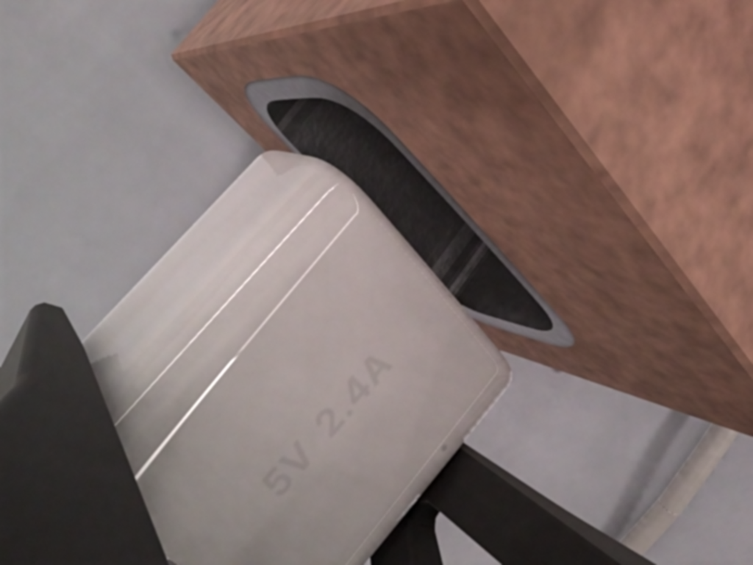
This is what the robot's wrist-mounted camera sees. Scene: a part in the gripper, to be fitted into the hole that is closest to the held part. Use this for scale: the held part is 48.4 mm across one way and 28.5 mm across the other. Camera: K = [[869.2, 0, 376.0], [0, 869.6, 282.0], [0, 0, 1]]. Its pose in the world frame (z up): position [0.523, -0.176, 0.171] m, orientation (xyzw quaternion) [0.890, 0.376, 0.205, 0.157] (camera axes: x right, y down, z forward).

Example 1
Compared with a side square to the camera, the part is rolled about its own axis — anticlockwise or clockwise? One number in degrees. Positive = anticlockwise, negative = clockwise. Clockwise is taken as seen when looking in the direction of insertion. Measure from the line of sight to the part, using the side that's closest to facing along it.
-30

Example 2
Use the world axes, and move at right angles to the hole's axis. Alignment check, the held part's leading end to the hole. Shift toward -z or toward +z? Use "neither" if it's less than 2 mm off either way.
neither

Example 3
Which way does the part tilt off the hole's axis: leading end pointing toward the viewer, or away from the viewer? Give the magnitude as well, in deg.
1° toward

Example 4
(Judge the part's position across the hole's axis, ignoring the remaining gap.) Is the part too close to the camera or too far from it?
Too far

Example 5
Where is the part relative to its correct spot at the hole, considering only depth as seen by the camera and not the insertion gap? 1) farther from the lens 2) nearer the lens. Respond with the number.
1

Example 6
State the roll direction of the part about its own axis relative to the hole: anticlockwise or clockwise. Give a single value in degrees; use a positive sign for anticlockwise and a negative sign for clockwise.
-1

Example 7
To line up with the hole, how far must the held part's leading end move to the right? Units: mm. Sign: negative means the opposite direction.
-1.9

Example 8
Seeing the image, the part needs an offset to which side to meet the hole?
The left

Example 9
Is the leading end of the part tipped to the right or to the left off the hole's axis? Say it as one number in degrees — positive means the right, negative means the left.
4

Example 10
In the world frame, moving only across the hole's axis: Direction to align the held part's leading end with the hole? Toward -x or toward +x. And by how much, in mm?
2.4 mm -x

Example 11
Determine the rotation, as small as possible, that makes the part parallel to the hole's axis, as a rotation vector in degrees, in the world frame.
[-3, 1, 3]

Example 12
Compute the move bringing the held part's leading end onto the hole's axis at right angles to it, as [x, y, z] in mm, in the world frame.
[-2.4, 0.1, 0.3]
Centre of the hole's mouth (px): (410, 220)
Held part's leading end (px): (394, 263)
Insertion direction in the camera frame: [0.59, -0.78, 0.21]
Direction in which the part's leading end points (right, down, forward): [0.65, -0.74, 0.20]
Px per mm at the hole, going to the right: 6.7
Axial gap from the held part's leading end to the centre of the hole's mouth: 6.3 mm
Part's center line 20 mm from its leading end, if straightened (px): (314, 371)
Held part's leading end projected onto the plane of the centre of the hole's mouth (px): (419, 230)
